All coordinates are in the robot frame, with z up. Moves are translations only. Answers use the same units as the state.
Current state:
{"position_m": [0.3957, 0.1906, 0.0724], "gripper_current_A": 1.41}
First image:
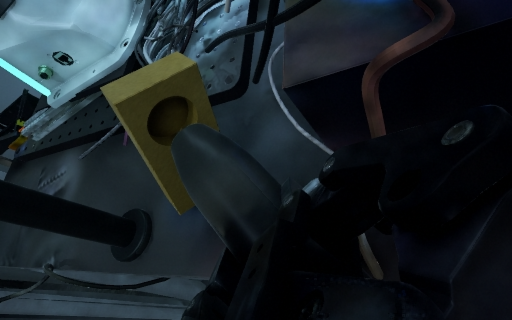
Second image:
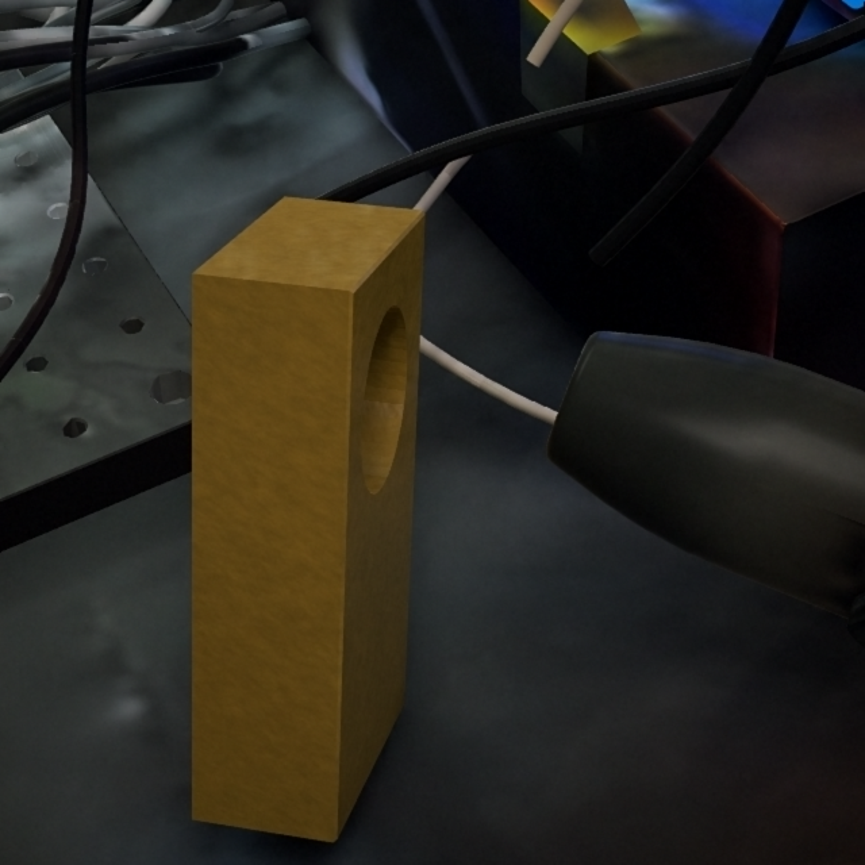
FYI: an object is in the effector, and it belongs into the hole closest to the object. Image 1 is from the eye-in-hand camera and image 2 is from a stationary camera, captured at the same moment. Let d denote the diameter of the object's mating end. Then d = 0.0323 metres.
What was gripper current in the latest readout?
1.41 A
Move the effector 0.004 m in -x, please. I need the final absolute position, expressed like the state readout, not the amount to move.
[0.3917, 0.1906, 0.0724]
